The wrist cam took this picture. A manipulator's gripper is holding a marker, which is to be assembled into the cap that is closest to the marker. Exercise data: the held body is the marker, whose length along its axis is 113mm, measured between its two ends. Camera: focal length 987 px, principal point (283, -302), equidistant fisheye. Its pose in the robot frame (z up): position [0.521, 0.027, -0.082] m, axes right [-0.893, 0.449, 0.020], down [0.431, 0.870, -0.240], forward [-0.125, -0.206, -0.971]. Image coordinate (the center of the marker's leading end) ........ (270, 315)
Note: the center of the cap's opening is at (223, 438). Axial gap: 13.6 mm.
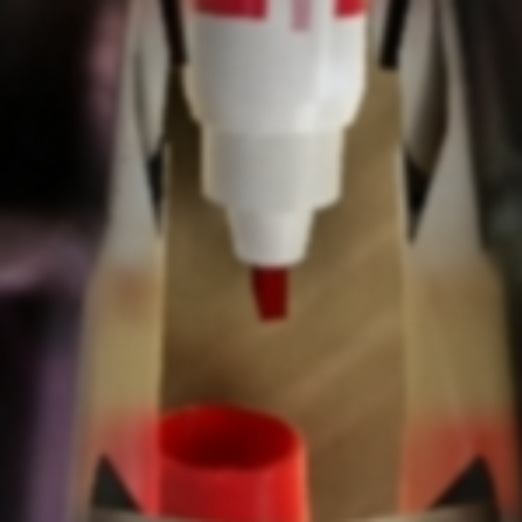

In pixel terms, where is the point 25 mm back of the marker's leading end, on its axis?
(276, 73)
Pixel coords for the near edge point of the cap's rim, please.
(221, 472)
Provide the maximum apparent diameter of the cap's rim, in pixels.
142 px
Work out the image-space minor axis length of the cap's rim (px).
63 px
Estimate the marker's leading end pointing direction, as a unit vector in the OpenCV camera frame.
[-0.02, 0.98, -0.20]
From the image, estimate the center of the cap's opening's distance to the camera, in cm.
10.6 cm
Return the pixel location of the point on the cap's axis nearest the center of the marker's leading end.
(225, 320)
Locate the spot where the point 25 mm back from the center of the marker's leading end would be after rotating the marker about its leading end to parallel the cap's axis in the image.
(277, 71)
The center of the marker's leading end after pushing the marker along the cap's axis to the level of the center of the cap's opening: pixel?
(267, 432)
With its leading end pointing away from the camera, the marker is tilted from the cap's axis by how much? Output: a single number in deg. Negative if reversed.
2.5
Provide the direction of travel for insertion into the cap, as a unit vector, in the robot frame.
[0.47, 0.88, 0.00]
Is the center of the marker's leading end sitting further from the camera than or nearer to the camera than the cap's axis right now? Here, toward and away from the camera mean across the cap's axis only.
further
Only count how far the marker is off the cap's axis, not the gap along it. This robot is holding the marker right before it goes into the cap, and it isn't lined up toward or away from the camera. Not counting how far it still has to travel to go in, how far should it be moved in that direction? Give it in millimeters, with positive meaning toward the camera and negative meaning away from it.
+1.6 mm
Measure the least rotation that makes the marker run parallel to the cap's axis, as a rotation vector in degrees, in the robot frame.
[2, -1, 0]
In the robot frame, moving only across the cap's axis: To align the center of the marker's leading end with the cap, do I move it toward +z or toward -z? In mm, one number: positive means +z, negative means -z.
1.6
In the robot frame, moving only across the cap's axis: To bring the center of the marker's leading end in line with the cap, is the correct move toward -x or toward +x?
+x
